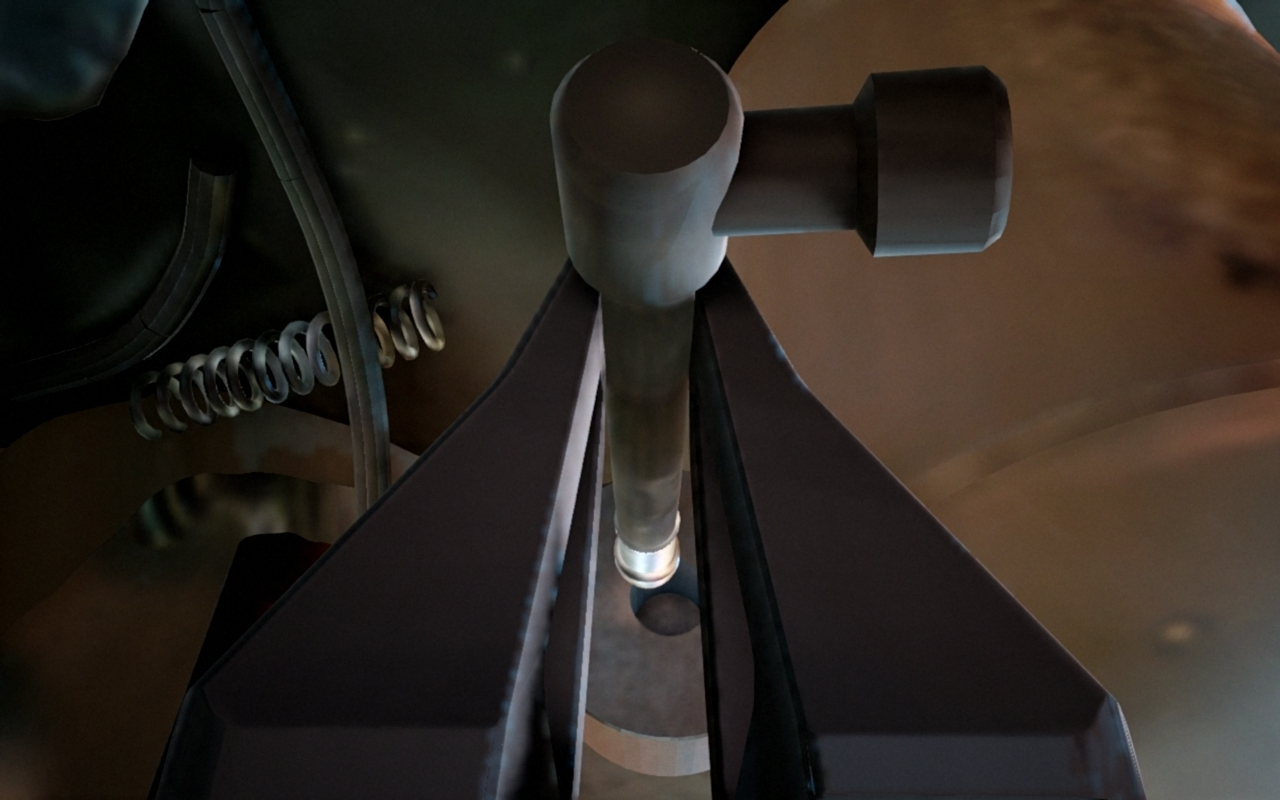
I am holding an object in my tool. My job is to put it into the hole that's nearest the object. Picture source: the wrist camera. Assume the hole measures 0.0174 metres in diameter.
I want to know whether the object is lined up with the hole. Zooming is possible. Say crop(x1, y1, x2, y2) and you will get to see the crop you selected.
crop(530, 440, 840, 750)
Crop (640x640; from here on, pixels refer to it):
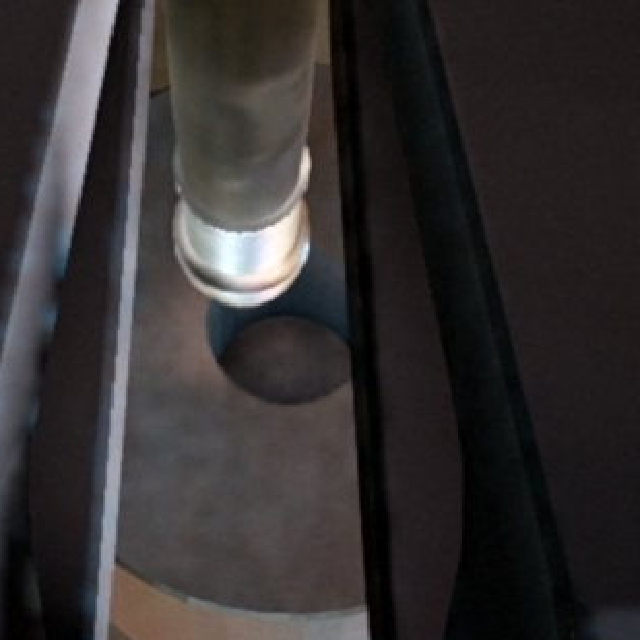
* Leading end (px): (241, 246)
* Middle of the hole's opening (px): (288, 323)
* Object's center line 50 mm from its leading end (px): (241, 102)
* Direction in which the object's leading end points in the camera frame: [0.01, 0.37, 0.93]
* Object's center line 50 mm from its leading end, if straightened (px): (236, 44)
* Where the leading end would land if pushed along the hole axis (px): (241, 270)
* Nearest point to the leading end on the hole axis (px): (289, 299)
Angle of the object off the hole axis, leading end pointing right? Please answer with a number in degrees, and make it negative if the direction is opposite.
-1
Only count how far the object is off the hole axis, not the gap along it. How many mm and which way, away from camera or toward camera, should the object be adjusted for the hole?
5.7 mm toward the camera.
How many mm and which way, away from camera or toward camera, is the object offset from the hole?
5.7 mm away from the camera.
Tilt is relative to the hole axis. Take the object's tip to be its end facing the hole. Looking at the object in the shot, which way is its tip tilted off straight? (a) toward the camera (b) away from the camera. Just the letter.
b
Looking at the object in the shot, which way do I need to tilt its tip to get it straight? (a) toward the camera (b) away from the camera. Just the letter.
a
